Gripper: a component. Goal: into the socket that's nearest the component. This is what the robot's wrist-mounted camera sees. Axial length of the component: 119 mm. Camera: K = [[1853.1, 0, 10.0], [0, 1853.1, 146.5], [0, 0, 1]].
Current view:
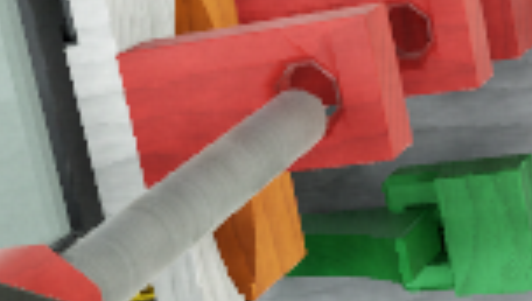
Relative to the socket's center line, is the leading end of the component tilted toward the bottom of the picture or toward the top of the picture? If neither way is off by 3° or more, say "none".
none

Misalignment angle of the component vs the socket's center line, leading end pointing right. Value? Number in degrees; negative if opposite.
-1
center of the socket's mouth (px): (301, 98)
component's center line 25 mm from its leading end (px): (246, 158)
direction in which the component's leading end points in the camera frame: [0.46, -0.27, 0.85]
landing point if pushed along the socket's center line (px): (319, 102)
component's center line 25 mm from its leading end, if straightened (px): (243, 155)
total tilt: 1°
